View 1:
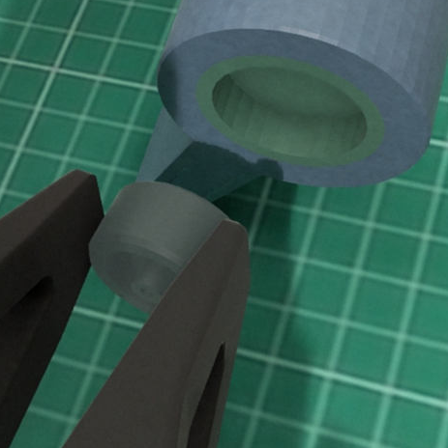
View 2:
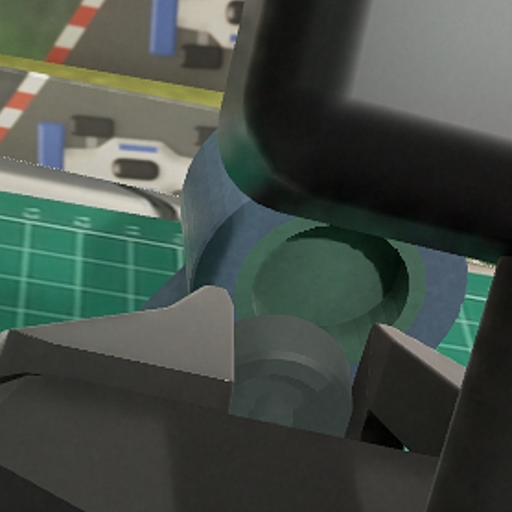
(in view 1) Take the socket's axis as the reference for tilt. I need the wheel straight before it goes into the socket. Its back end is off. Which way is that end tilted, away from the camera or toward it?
Toward the camera.
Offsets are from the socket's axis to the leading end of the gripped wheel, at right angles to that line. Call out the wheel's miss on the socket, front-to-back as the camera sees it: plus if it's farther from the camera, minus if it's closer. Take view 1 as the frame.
+4.1 mm
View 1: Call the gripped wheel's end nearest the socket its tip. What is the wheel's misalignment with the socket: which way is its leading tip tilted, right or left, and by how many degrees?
Right, 9 degrees
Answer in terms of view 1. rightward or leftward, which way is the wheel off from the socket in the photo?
leftward
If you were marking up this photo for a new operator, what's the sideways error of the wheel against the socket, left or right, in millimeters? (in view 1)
Left, 10.0 mm
